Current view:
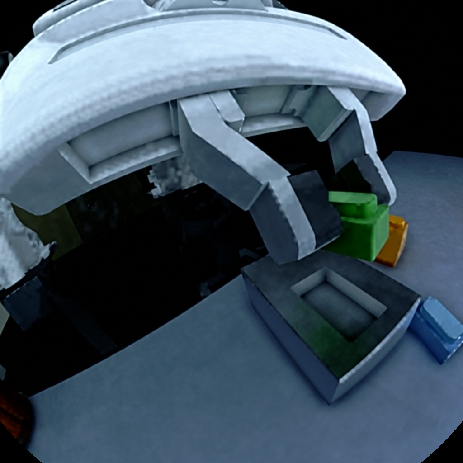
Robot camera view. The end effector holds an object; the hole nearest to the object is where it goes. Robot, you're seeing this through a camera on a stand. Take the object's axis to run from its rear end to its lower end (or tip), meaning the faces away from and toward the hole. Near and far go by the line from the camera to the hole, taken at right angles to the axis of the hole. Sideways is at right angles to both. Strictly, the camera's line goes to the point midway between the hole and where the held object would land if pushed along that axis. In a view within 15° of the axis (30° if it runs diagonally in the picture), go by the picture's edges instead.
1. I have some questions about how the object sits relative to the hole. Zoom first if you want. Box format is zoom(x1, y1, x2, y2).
zoom(233, 160, 463, 390)
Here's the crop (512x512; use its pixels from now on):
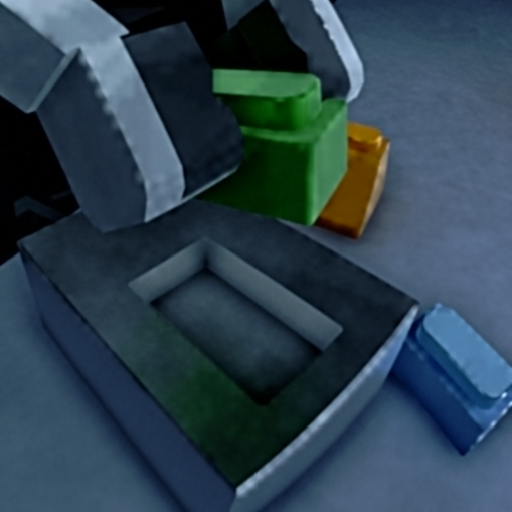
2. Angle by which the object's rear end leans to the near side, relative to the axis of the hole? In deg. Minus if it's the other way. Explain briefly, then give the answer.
Lower end at [230, 175]
10 mm back along its center line: [224, 109]
If it were straight, that would be at [227, 111]
The difference has a component of 2.5 px to the far side
At about 2.98 px/mm, that's 2.5 / 2.98 = 0.8 mm
Its rear end leans asin(0.8 / 10) = 5° that way, so its lower end points to the near side
So: -5
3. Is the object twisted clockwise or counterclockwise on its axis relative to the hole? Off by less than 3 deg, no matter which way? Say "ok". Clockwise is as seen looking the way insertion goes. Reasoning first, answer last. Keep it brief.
Across its lower end, its midline runs from [148, 159] to [331, 195]
Matched to the hole, that would run from [163, 150] to [318, 209]
So it's rolled about 14° counterclockwise
So: Counterclockwise
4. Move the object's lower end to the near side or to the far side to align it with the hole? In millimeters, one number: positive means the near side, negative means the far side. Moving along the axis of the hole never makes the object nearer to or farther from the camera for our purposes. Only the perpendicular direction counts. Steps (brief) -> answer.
Lower end at [230, 175], hole at [231, 307]
Gap along the axis ≈ 25.7 mm
Pushed straight in, it lands at [227, 300]
Its miss has a component of 7.3 px to the far side
Scale that way ≈ 4.15 px/mm
Offset = 7.3 / 4.15 = 1.8 mm
So: 1.8
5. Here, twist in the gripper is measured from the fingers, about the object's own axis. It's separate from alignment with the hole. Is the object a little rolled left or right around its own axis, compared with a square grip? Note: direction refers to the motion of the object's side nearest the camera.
Right
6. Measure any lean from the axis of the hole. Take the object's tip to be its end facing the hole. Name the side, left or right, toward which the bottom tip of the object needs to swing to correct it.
left
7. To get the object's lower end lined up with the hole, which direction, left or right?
Right
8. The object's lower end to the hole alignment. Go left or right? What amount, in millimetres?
Right, 0.7 mm
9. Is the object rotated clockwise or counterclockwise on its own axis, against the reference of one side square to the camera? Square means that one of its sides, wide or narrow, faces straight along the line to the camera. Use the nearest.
Clockwise
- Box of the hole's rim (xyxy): [126, 235, 344, 407]
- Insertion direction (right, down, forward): [0.27, 0.87, 0.42]
